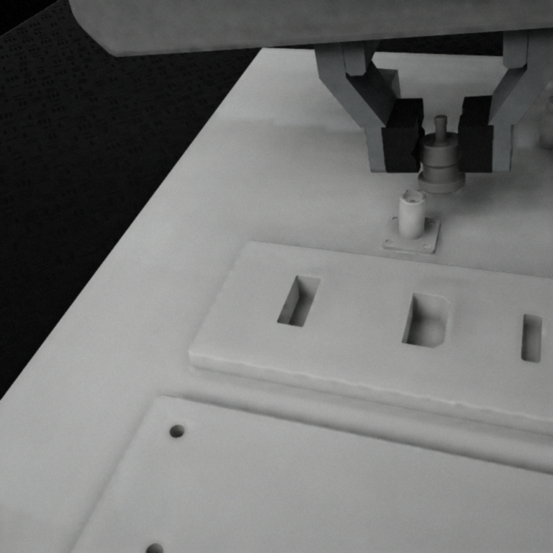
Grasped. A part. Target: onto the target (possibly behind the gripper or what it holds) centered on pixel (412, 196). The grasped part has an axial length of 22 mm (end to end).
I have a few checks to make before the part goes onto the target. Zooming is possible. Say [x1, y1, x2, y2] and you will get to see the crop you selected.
[370, 110, 500, 240]
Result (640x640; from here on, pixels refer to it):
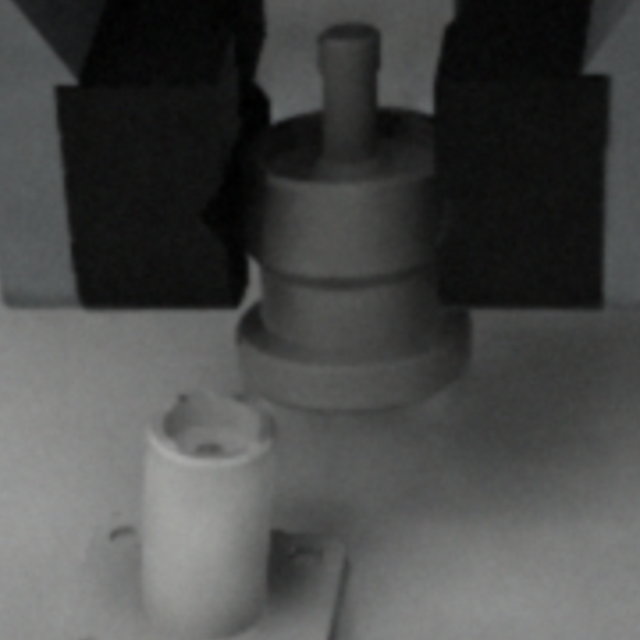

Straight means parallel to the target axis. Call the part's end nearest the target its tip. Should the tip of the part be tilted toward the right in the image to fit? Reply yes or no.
no

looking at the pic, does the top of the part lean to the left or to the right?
left

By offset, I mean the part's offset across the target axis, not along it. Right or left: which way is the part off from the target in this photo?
It's off to the right.

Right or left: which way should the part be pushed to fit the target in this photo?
It should be pushed to the left.

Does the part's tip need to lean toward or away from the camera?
It needs to lean away from the camera.

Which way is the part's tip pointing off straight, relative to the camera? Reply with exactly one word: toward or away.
toward

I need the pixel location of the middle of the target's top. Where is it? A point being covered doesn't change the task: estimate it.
(211, 424)

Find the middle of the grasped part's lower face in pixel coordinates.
(353, 366)

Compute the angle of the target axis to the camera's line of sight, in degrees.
54

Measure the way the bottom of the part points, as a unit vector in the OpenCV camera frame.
[0.14, 0.84, 0.52]

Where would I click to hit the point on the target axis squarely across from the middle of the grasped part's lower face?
(213, 375)

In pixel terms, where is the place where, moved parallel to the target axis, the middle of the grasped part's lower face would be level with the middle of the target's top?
(349, 416)

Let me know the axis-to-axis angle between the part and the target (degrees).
11
